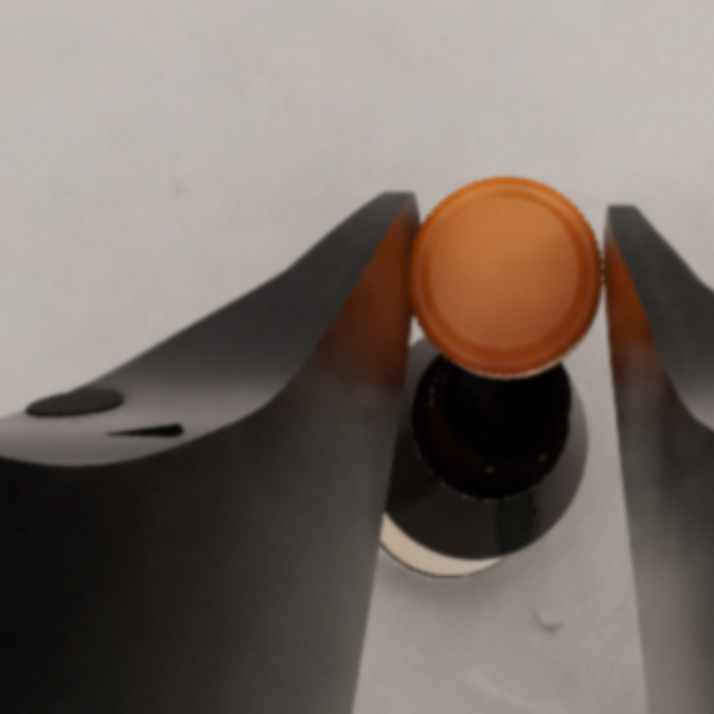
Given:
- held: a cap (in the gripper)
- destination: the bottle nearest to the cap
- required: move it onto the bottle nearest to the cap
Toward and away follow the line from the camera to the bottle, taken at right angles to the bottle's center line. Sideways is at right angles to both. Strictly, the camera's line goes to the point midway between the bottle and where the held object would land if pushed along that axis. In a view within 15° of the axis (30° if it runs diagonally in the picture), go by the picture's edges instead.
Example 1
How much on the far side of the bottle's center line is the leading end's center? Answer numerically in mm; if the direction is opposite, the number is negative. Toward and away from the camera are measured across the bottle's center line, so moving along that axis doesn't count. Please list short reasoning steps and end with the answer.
Leading end at (509, 282), bottle at (503, 395)
Gap along the axis ≈ 21.7 mm
Pushed straight on, it lands at (490, 321)
Its miss has a component of 57.5 px to the far side
Scale that way ≈ 5.75 px/mm
Offset = 57.5 / 5.75 = 10.0 mm
Answer: 10.0
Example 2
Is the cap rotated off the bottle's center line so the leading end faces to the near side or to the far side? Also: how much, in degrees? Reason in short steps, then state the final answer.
Leading end at (509, 282)
10 mm back along its center line: (506, 276)
If it were straight, that would be at (518, 261)
The difference has a component of 18.4 px to the near side
At about 6.38 px/mm, that's 18.4 / 6.38 = 2.9 mm
Its top leans asin(2.9 / 10) = 17° that way, so its leading end points to the far side
Answer: 17 deg to the far side
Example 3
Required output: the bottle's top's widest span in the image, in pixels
145
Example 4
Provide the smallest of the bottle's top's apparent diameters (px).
138
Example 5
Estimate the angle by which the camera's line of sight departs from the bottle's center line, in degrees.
15
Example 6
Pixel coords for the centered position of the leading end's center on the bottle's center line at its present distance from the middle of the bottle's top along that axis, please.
(523, 363)
